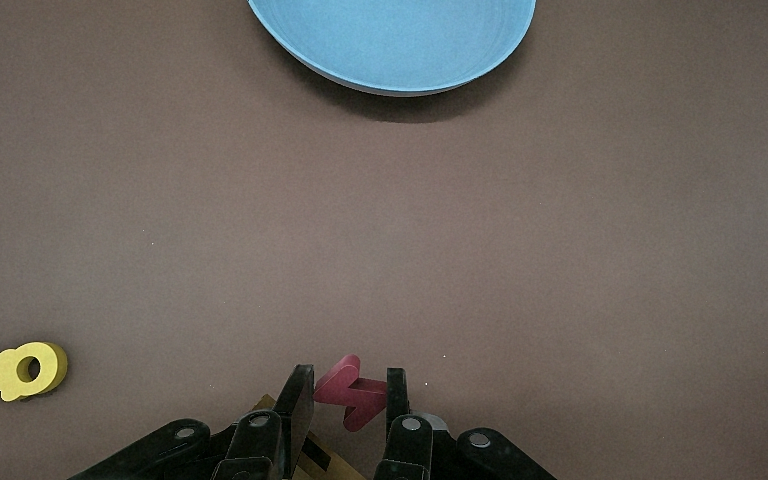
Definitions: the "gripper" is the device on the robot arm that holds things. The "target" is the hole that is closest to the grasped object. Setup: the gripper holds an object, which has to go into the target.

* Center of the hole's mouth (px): [304, 443]
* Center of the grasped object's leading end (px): [332, 410]
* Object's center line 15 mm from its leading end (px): [358, 386]
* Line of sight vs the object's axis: 59 degrees
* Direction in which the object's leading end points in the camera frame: [-0.70, 0.69, 0.18]
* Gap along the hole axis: 13.7 mm
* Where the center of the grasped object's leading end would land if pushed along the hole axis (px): [311, 435]
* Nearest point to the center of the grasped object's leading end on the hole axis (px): [326, 416]
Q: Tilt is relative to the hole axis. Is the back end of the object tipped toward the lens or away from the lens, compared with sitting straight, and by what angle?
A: Toward the lens, 5°
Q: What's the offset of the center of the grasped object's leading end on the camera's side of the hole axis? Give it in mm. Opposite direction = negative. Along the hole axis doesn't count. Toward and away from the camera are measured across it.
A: -7.6
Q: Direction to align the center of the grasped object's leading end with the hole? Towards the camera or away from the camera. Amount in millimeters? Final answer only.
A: 7.6 mm towards
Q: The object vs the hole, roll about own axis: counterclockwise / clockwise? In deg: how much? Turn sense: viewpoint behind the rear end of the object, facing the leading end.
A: 12 degrees counterclockwise
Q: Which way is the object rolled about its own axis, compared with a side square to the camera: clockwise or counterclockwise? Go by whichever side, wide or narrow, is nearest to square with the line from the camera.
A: Counterclockwise
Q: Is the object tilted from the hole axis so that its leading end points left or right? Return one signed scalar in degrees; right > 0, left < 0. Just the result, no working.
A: -7
